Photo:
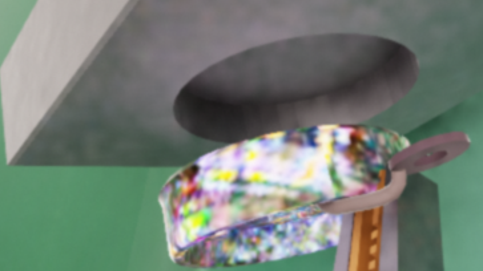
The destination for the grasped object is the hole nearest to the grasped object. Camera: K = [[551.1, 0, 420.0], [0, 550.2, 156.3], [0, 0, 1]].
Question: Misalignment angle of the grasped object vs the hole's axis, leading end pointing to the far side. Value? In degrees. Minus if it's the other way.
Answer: 1
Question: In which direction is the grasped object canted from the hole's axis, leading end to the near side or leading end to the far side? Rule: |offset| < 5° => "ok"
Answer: ok
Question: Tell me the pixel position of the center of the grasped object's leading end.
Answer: (291, 171)
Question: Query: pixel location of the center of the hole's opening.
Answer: (303, 98)
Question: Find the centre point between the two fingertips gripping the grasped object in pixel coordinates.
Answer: (392, 187)
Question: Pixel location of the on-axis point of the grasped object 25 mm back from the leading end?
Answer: (308, 250)
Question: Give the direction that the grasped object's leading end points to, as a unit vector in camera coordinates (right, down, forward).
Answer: [-0.26, -0.92, 0.27]
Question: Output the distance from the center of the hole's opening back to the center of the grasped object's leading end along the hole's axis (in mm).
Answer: 22.5 mm
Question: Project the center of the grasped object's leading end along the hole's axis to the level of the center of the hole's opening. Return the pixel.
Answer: (276, 104)
